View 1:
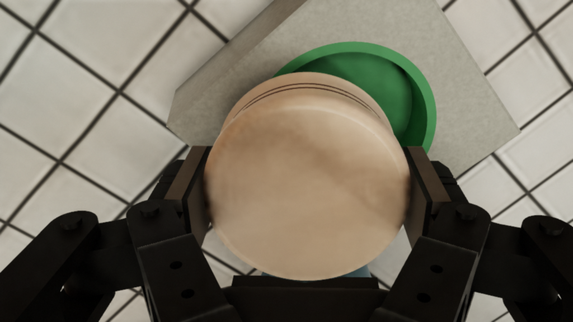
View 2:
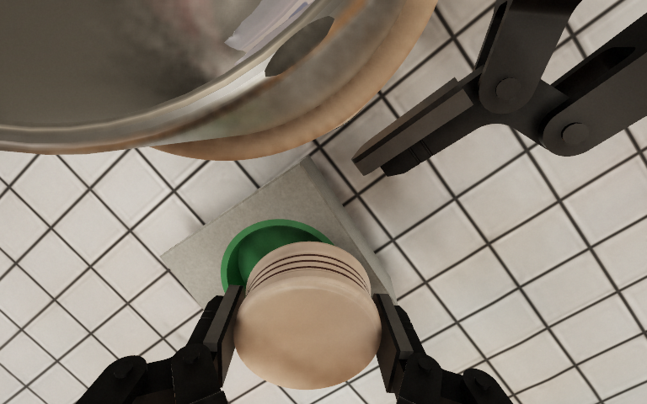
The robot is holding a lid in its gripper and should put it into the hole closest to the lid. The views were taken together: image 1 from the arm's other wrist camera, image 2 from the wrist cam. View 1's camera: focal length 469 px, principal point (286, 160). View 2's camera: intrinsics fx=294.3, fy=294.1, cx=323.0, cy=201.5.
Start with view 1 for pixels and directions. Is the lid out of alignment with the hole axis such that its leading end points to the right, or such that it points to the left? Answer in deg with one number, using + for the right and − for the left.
5
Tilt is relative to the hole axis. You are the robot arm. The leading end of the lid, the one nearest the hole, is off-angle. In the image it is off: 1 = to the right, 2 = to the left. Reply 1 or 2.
1
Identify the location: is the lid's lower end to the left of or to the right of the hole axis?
left
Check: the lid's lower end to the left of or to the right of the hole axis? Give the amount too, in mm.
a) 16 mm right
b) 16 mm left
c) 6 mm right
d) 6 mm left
b
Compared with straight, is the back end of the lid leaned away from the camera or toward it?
Toward the camera
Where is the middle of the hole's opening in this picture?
(343, 134)
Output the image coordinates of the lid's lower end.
(306, 159)
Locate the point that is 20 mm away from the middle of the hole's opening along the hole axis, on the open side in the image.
(354, 161)
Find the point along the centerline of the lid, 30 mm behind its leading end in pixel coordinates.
(305, 199)
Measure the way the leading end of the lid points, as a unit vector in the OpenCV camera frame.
[0.04, -0.41, 0.91]
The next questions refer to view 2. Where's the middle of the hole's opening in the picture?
(283, 280)
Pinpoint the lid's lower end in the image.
(308, 294)
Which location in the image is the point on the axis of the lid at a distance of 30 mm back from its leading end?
(308, 341)
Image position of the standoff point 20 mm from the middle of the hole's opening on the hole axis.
(274, 300)
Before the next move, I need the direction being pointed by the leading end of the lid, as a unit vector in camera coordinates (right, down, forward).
[-0.04, -0.39, 0.92]
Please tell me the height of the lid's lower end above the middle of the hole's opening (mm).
13 mm
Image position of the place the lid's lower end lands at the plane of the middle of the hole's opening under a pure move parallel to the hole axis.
(311, 281)
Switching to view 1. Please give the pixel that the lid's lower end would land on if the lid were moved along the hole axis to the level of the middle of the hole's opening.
(301, 141)
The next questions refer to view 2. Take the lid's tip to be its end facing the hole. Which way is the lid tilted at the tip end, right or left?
Left
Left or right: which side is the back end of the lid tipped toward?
Right
